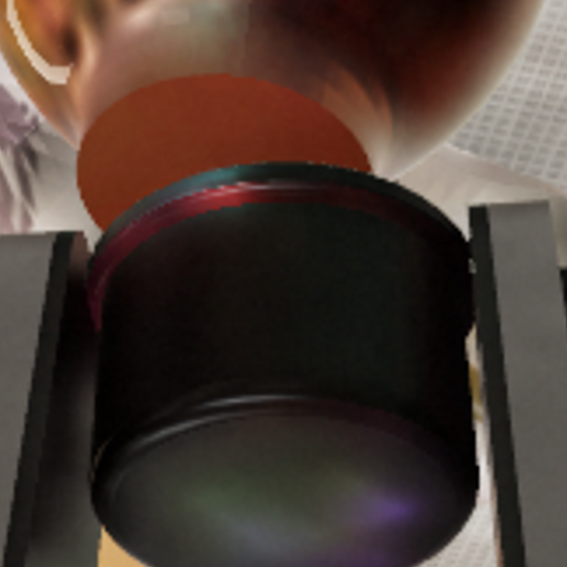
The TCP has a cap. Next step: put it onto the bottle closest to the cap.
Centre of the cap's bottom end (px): (282, 286)
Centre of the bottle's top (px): (224, 185)
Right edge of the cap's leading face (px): (476, 294)
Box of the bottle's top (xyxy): [76, 73, 376, 287]
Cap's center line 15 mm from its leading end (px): (284, 442)
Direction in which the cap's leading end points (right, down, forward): [-0.01, -0.67, 0.74]
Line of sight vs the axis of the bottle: 46°
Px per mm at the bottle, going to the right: 11.4

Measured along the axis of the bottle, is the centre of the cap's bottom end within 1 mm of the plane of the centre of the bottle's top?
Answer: No
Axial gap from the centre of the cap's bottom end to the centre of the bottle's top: 7.6 mm
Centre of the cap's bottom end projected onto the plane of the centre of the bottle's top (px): (287, 221)

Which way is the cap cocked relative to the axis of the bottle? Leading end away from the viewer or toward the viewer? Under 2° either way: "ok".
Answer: Toward

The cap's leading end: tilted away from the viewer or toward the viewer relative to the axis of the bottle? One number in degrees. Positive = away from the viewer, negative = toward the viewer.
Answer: -4

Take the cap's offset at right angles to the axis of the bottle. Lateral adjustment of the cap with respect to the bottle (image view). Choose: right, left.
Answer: Left

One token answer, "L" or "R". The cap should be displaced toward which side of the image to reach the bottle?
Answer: L

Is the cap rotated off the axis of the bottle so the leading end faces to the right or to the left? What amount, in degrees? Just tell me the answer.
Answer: 5° left

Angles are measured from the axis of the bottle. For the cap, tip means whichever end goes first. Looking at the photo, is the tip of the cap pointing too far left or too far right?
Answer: It's pointing too far left.

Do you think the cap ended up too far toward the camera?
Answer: No

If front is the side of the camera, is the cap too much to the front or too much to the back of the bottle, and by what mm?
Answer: Too much to the back, 3.6 mm.
